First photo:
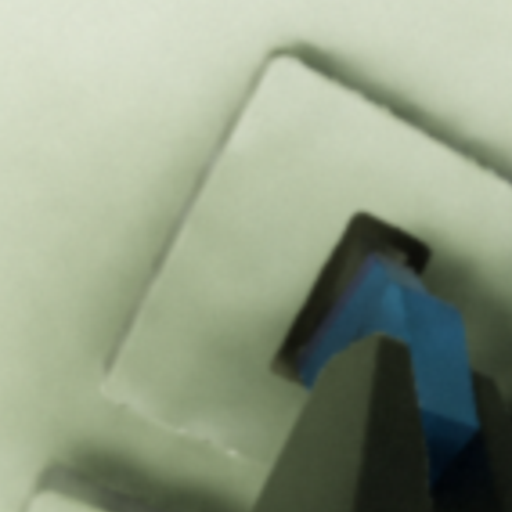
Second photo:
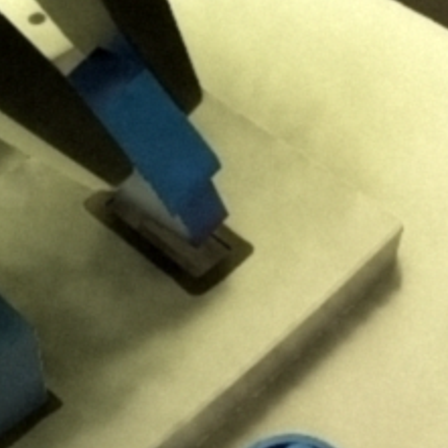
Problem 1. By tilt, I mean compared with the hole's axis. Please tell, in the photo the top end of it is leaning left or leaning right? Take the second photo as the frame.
left
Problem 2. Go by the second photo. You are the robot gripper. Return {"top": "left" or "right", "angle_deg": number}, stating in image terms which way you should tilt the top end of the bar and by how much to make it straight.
{"top": "right", "angle_deg": 20}
